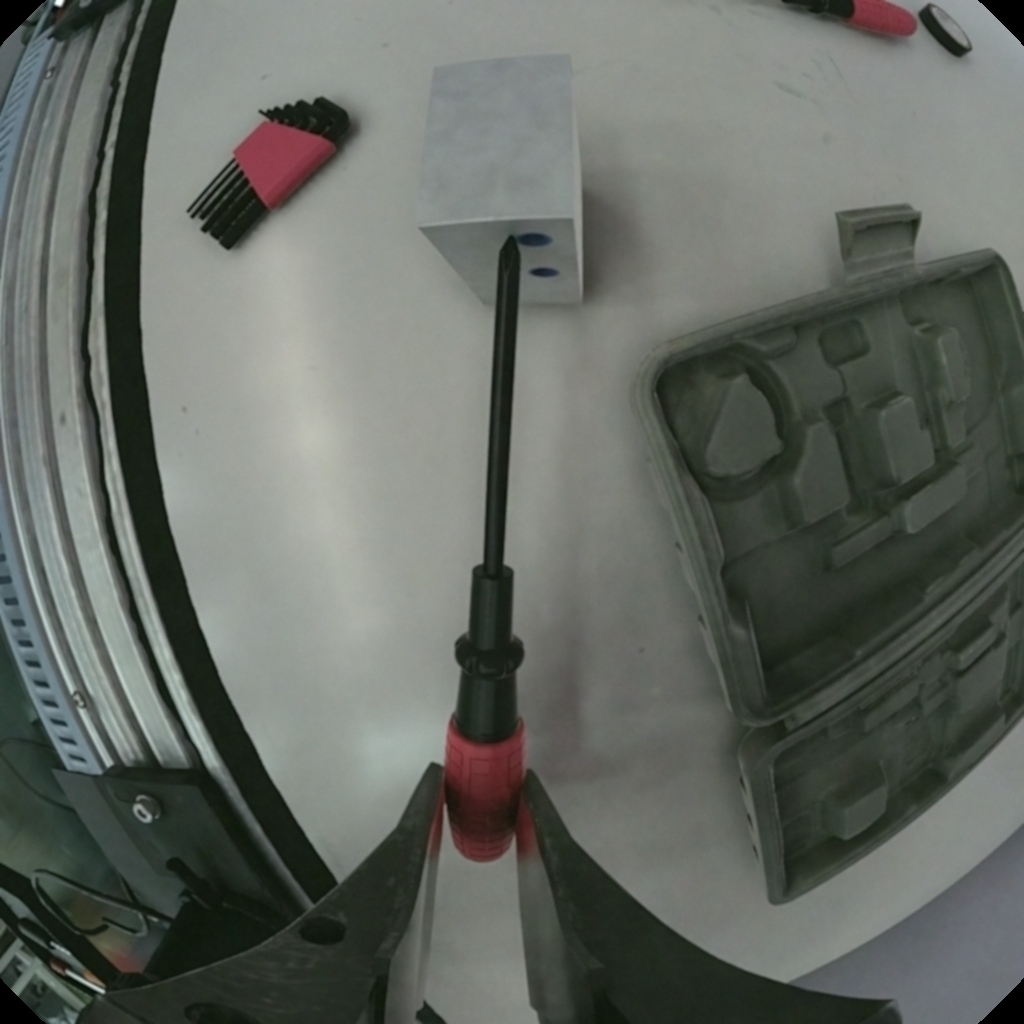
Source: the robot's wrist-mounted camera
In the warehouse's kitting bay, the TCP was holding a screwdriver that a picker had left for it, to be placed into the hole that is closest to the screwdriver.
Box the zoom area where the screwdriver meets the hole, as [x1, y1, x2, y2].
[410, 180, 590, 360]
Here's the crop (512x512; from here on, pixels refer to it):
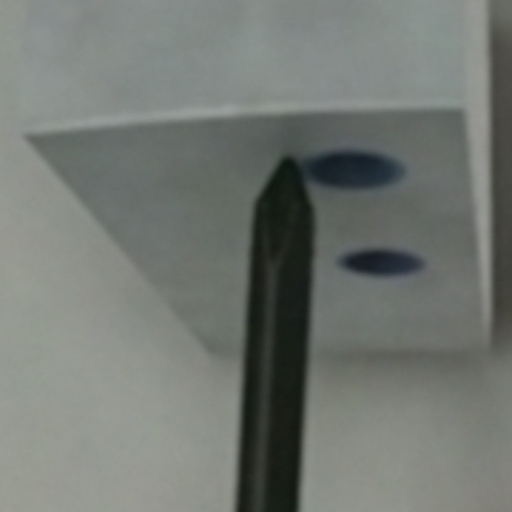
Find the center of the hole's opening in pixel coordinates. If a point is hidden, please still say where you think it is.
[352, 170]
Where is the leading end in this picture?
[288, 157]
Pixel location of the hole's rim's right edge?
[396, 172]
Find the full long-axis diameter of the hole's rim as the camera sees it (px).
87
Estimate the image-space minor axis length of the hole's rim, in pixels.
34
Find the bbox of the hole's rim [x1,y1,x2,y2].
[308, 153, 395, 187]
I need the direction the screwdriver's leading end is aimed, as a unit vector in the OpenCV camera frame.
[0.06, -0.96, -0.29]
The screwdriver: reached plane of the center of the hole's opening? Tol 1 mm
Yes
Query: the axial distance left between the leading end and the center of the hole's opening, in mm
0.2
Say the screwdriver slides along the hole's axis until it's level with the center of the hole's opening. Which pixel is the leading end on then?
[288, 154]
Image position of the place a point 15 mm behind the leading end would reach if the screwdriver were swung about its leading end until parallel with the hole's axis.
[282, 365]
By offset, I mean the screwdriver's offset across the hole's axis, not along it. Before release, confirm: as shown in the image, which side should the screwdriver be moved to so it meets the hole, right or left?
Right
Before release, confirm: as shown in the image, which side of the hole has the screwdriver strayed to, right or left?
Left
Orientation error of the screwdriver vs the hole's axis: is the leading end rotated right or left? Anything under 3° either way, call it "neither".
neither
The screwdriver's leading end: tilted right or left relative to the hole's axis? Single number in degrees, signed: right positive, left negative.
2
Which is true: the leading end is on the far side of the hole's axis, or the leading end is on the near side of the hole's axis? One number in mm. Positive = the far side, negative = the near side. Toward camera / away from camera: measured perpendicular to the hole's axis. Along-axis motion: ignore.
-2.4
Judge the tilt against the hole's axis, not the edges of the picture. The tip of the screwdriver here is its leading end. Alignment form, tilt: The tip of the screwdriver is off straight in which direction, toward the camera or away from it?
The tip is off straight by 8° toward the camera.
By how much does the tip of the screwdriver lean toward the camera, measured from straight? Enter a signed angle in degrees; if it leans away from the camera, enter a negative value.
8°
